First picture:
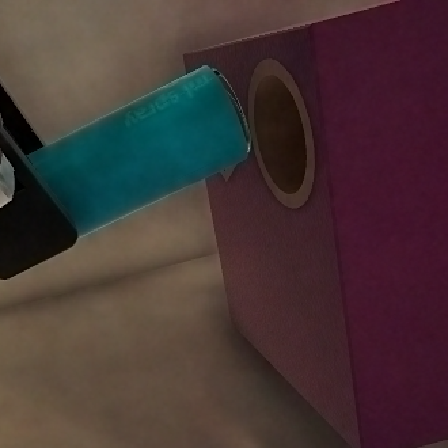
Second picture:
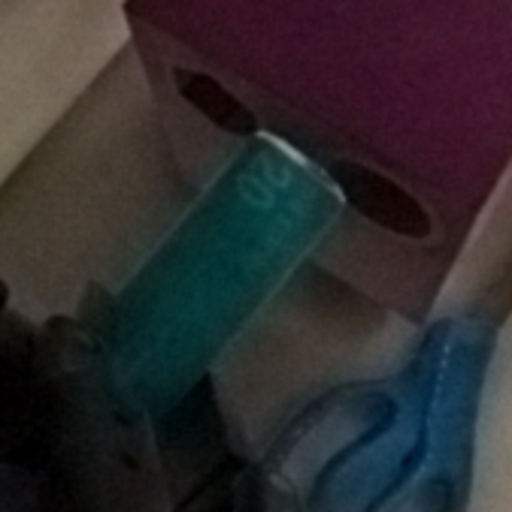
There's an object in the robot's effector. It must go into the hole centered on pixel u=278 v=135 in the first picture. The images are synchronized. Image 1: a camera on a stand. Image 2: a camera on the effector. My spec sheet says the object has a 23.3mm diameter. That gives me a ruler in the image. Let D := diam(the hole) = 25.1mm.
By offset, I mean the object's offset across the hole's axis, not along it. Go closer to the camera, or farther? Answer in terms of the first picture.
Closer.
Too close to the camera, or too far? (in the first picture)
Too far.
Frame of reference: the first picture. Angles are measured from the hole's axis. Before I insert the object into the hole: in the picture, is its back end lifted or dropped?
Dropped
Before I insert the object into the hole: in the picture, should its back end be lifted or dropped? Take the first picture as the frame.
Lifted
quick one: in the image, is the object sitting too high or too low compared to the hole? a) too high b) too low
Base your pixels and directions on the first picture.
a
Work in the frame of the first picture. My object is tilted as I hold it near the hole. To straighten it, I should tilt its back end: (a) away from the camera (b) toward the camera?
b
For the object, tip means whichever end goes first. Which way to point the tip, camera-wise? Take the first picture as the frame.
Away from the camera.
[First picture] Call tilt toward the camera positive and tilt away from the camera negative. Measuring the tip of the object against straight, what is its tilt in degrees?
+8°
